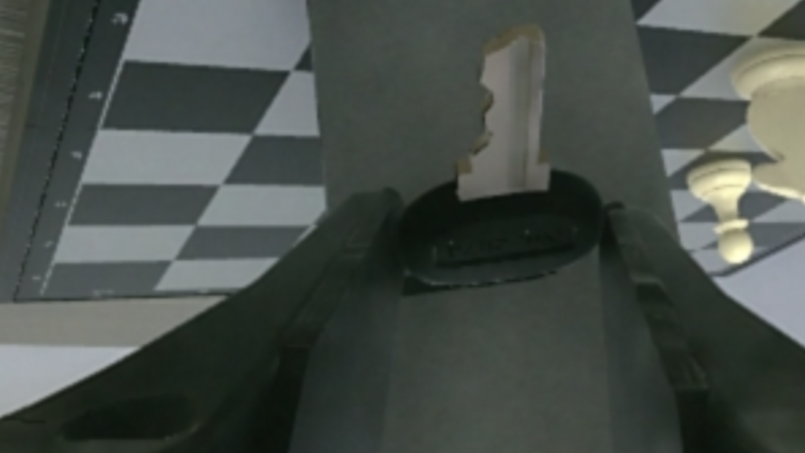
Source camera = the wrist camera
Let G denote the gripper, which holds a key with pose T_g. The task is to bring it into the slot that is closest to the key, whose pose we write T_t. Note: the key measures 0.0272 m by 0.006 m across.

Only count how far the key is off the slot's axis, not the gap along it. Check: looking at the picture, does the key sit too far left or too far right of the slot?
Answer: Too far right
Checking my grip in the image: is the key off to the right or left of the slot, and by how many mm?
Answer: Right, 5 mm
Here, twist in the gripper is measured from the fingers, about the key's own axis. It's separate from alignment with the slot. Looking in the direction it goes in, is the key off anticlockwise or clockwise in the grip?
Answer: anticlockwise
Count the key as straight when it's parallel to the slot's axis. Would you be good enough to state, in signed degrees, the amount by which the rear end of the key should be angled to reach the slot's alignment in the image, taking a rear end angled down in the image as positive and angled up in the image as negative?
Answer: +4°
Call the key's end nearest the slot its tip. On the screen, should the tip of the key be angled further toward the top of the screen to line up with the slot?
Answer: Yes
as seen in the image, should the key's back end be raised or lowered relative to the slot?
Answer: it should be lowered.
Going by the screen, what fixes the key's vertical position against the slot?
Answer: Bring it higher
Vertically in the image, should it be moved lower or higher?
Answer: Higher
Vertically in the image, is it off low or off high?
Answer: Low
